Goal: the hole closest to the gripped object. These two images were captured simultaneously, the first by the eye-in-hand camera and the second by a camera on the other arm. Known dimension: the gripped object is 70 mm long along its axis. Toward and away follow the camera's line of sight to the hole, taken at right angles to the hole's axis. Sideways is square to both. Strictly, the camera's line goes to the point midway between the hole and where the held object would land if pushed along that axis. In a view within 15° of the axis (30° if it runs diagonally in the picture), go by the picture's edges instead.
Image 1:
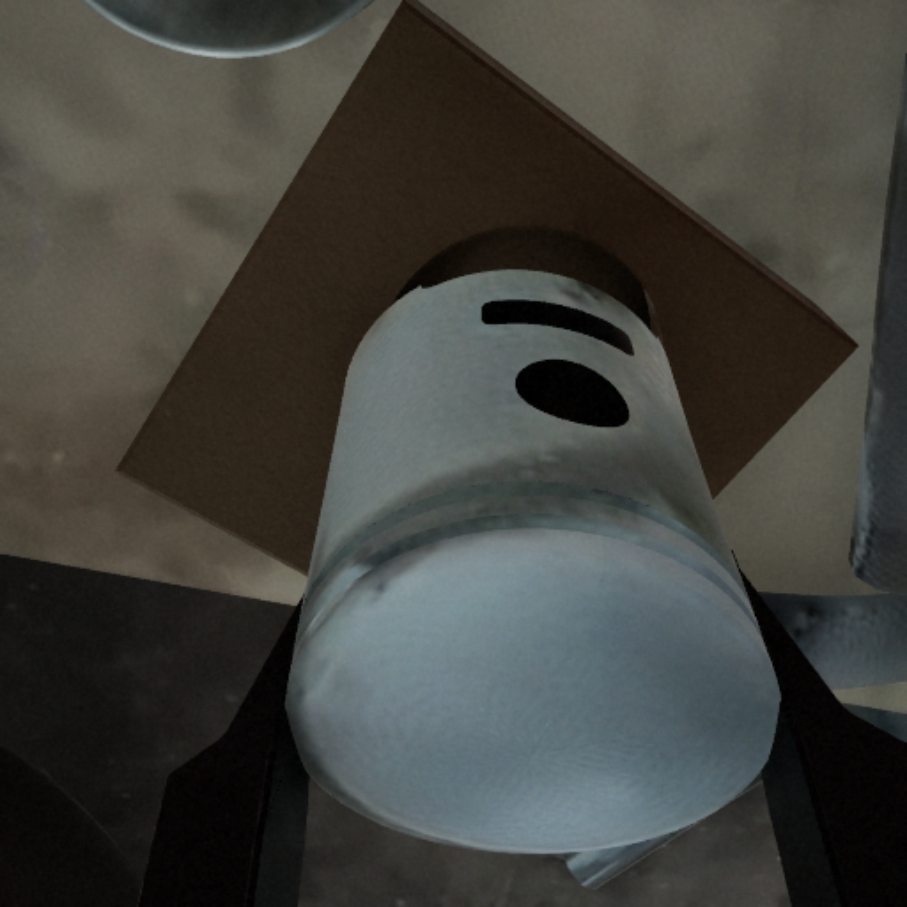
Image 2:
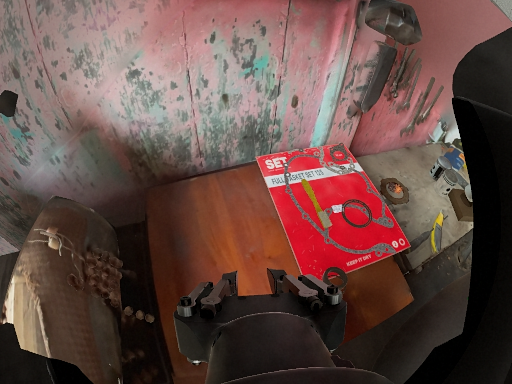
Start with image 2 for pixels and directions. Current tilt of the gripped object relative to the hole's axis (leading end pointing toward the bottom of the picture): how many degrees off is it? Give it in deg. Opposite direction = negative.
-10

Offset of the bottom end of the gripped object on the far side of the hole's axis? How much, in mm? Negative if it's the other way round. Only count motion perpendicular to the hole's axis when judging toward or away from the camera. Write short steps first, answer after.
Image 2: leading end at (469, 194), hole at (466, 199)
Image 1: leading end at (504, 408), hole at (517, 372)
Let g be the gap along the axis, d the offset away from image 2's camera, and s the offset downward in image 2
s ≈ -3.3 mm
In image 2 it looks 19.3 mm out along the axis: 0.87 g + 0.5 d = 19.3
In image 1 it looks -3.2 mm across the axis (right is positive): 0.96 d - 0.27 s = -3.2
Solving: g = 24.6 mm, d = -4.3 mm
Answer: -4.3
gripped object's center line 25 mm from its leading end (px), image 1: (511, 503)
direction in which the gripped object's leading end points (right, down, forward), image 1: [0.00, -0.62, 0.79]
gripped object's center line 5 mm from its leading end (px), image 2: (470, 194)
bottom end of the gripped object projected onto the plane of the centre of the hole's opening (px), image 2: (465, 199)
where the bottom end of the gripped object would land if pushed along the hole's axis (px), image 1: (497, 355)

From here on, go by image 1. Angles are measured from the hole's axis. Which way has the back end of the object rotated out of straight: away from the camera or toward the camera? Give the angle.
Away from the camera, 10°

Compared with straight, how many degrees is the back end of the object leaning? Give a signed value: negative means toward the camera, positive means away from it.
+10°
